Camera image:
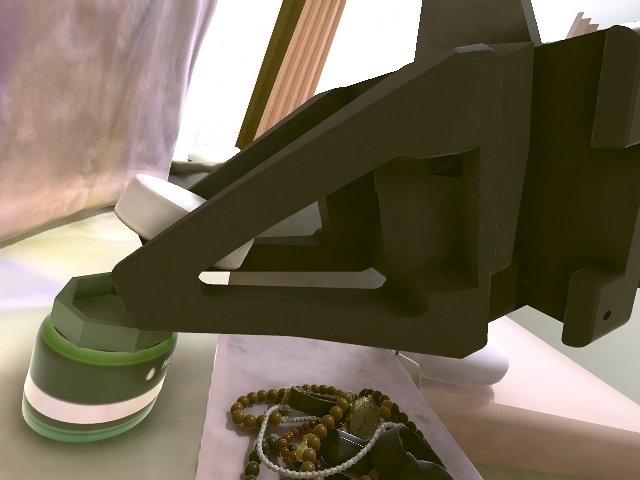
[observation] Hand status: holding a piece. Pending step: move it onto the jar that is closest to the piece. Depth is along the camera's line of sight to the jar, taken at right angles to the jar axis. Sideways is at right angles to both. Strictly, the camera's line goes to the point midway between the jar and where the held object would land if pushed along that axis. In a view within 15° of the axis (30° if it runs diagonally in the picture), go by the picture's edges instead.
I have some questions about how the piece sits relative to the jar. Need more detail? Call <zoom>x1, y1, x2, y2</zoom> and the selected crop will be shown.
<zoom>0, 40, 350, 390</zoom>
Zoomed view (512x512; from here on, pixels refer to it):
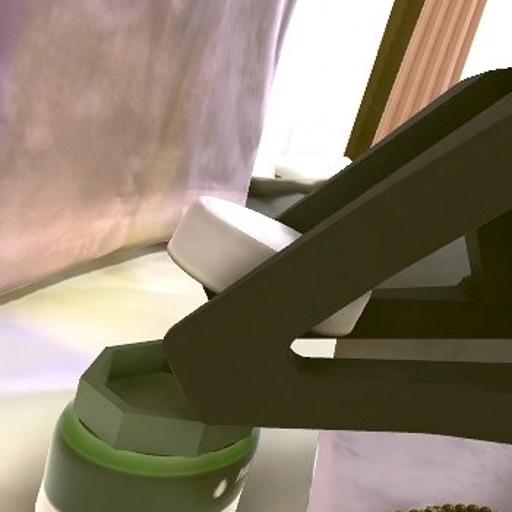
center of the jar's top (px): (184, 375)
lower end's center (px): (267, 289)
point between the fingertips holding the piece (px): (199, 335)
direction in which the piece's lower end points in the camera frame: [-0.50, 0.86, 0.08]
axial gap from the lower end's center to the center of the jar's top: 16.9 mm
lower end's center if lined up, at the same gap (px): (210, 282)
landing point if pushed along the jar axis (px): (240, 374)
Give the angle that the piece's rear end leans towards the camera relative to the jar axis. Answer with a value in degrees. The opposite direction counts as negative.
-2
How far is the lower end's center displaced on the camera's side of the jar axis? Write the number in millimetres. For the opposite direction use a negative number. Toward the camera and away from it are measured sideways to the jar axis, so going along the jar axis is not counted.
-3.5
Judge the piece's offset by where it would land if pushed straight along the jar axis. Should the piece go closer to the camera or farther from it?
Closer
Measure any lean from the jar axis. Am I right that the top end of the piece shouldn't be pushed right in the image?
Yes
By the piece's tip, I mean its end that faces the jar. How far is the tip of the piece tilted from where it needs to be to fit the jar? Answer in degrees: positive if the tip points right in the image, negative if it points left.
-10°
